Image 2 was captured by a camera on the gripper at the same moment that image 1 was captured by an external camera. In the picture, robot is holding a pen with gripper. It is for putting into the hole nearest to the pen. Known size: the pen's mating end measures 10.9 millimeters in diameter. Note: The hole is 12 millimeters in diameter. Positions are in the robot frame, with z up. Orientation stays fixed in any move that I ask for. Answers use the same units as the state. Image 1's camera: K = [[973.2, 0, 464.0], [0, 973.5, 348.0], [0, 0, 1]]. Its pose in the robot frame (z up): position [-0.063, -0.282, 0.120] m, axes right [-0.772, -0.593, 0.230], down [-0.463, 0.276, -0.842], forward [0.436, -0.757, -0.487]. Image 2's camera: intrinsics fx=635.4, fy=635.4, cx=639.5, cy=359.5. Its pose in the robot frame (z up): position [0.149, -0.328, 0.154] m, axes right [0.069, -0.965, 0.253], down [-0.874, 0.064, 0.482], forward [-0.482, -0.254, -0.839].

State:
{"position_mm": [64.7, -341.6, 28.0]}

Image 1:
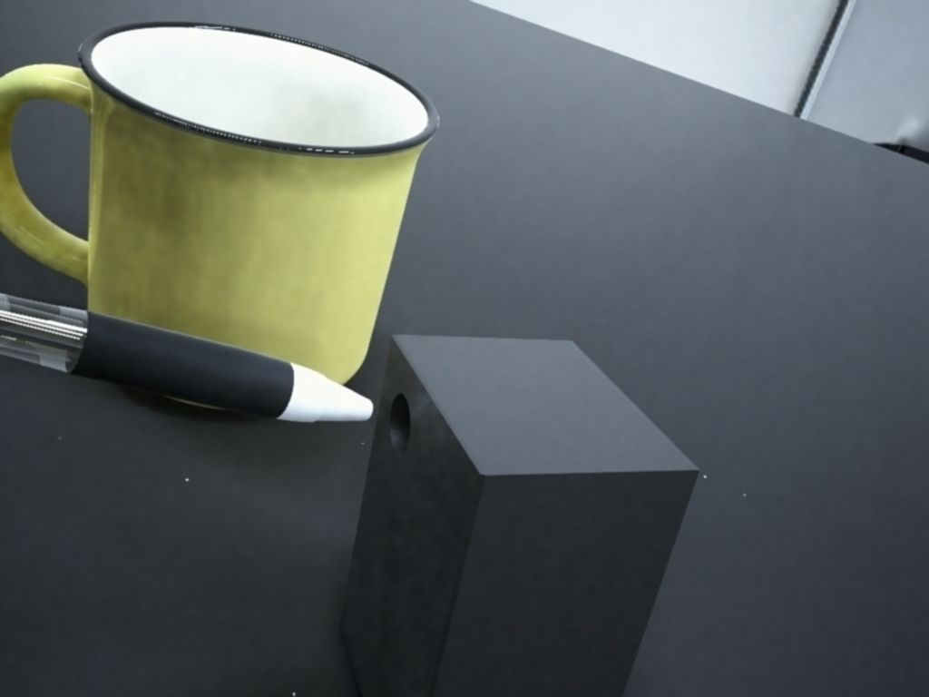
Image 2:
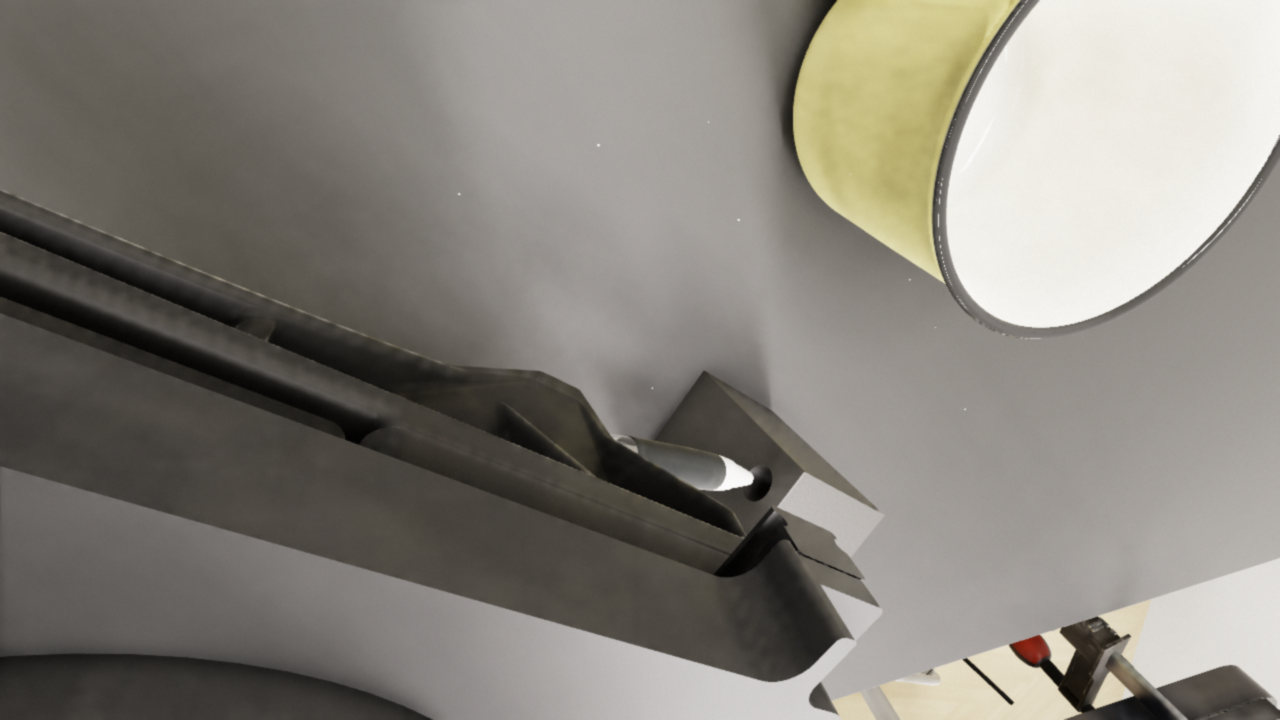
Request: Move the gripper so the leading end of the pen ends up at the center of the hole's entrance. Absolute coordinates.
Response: [60.2, -346.4, 25.5]

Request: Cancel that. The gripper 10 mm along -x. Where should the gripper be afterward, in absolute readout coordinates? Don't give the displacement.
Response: [54.7, -341.6, 28.0]
